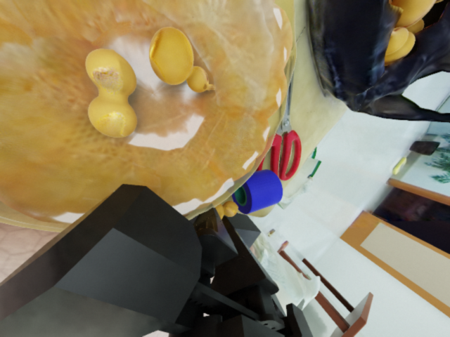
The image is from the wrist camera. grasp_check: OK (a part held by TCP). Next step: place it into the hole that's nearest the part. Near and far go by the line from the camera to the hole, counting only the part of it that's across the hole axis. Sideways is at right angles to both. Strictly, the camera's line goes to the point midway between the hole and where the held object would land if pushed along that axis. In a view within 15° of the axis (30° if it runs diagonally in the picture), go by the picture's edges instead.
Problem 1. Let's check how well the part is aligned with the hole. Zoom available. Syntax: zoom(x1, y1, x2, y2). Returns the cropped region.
zoom(200, 150, 300, 250)
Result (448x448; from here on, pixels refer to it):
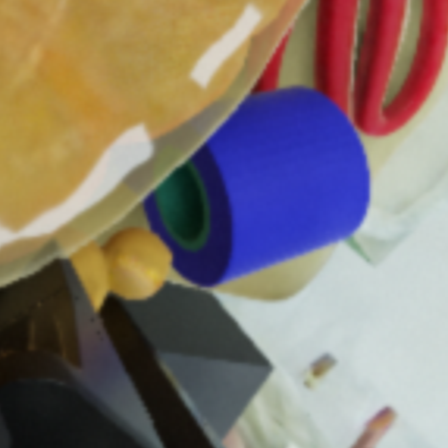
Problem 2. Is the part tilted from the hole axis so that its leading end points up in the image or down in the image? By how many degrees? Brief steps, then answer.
Leading end at [171, 255]
20 mm back along its center line: [100, 269]
If it were straight, that would be at [106, 275]
The difference has a component of 7.4 px up in the image
At about 3.93 px/mm, that's 7.4 / 3.93 = 1.9 mm
Its back end leans asin(1.9 / 20) = 5° that way, so its leading end points down in the image
Answer: down, 5 deg
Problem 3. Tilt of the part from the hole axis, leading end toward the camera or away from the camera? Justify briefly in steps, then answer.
If it were straight, the part would be seen about 64° from end-on
It's seen about 78° from end-on
Its back end leans 78 - 64 = 14° away from the camera, so its leading end points toward the camera
Answer: toward
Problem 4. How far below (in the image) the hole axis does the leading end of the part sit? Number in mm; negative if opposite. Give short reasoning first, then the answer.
Leading end at [171, 255], hole at [179, 198]
Gap along the axis ≈ 10.2 mm
Pushed straight in, it lands at [201, 245]
Its miss has a component of 51.7 px down in the image
Scale that way ≈ 3.58 px/mm
Offset = 51.7 / 3.58 = 14.4 mm
Answer: +14.4
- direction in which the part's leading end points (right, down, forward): [0.98, -0.14, 0.15]
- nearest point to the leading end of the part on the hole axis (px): [149, 206]
